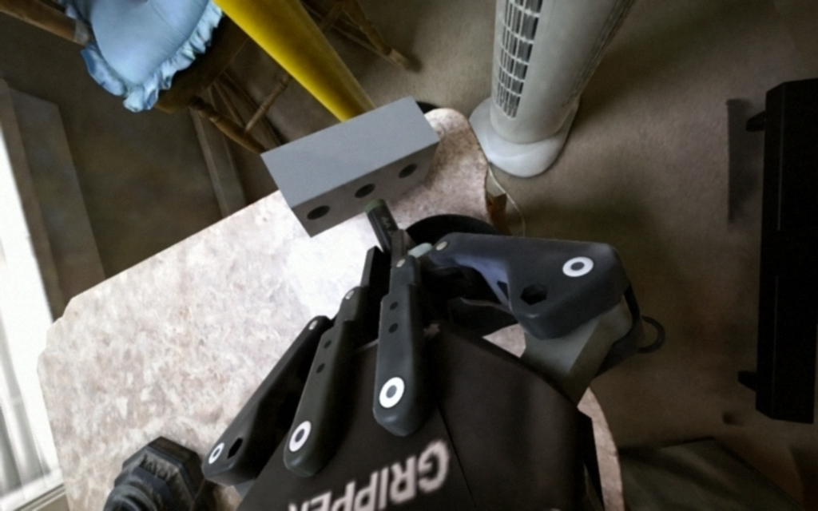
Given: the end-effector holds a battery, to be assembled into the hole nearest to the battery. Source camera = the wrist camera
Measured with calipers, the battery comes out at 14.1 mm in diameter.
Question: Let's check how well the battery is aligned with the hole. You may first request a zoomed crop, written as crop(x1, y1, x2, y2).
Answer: crop(320, 160, 420, 260)
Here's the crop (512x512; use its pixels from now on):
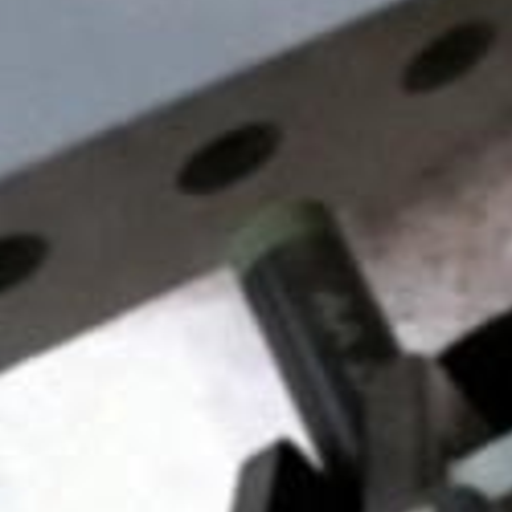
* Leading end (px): [278, 229]
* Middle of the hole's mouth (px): [230, 159]
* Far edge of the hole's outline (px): [242, 179]
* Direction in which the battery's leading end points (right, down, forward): [-0.41, -0.84, 0.37]
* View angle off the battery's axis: 56°
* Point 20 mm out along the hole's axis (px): [308, 290]
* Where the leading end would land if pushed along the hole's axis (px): [221, 133]
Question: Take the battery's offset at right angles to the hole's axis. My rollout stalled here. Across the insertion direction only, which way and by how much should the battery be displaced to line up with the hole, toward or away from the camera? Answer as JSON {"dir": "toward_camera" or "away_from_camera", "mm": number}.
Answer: {"dir": "away_from_camera", "mm": 8.1}
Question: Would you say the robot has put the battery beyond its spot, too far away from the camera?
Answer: No
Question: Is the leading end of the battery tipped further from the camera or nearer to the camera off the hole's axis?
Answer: Further
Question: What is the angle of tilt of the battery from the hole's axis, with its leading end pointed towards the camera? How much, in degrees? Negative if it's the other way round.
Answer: -14
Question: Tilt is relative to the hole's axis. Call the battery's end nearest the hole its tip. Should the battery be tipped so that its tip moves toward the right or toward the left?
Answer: Its tip should move toward the left.
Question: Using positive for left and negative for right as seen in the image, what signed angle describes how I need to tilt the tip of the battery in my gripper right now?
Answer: 5°
